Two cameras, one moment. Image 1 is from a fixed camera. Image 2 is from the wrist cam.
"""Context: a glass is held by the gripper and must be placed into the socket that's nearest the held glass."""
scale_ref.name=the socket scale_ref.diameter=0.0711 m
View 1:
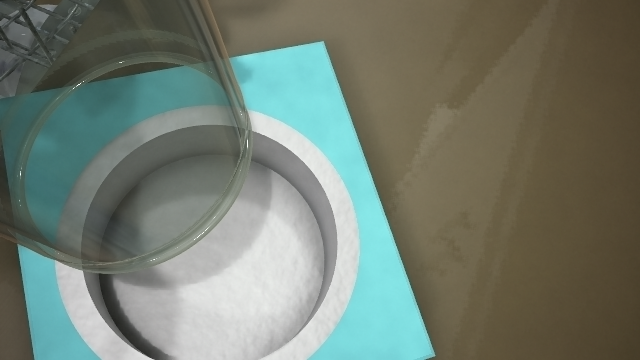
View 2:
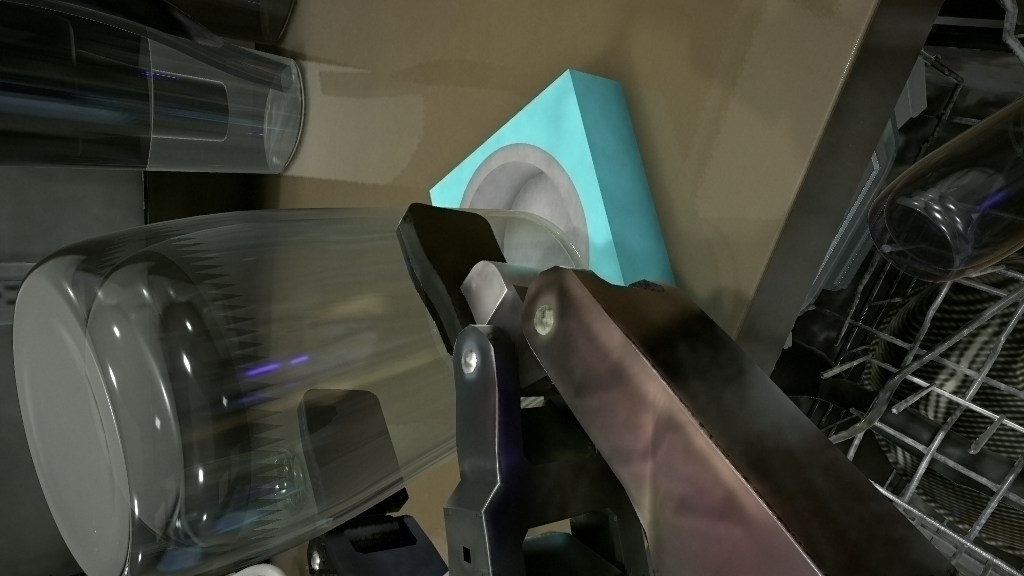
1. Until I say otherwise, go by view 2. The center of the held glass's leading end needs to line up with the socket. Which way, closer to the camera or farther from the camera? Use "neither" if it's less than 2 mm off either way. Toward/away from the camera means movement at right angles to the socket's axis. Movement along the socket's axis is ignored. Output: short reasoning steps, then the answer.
View 2: leading end at (515, 303), socket at (511, 253)
View 1: leading end at (134, 156), socket at (214, 238)
Let g be the gap along the axis, d the offset away from view 2's camera, and s the offset downward in view 2
s ≈ 18.4 mm
In view 2 it looks -1.1 mm out along the axis: 0.79 g + 0.61 d - 0.03 s = -1.1
In view 1 it looks -19.4 mm across the axis (right is positive): 1.0 d + 0.06 s = -19.4
Solving: g = 15.1 mm, d = -20.5 mm
Answer: farther
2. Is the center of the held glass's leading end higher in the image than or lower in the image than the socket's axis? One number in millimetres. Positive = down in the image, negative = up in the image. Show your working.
Leading end at (515, 303), socket at (511, 253)
Gap along the axis ≈ 15.5 mm
Pushed straight in, it lands at (549, 300)
Its miss has a component of 48.7 px down in the image
Scale that way ≈ 2.64 px/mm
Offset = 48.7 / 2.64 = 18.4 mm
Answer: 18.4
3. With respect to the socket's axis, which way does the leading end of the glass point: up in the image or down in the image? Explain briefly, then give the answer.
Leading end at (515, 303)
50 mm back along its center line: (410, 333)
If it were straight, that would be at (380, 317)
The difference has a component of 15.5 px down in the image
At about 3.55 px/mm, that's 15.5 / 3.55 = 4.4 mm
Its back end leans asin(4.4 / 50) = 5° that way, so its leading end points up in the image
Answer: up
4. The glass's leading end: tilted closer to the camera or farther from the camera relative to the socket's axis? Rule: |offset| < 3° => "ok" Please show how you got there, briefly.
If it were straight, the glass would be seen about 52° from end-on
It's seen about 37° from end-on
Its back end leans 52 - 37 = 15° closer to the camera, so its leading end points farther from the camera
Answer: farther
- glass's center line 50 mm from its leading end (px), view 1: (21, 32)
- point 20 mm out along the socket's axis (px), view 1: (212, 217)
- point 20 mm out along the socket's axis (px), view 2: (468, 254)
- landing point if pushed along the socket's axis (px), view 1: (142, 176)
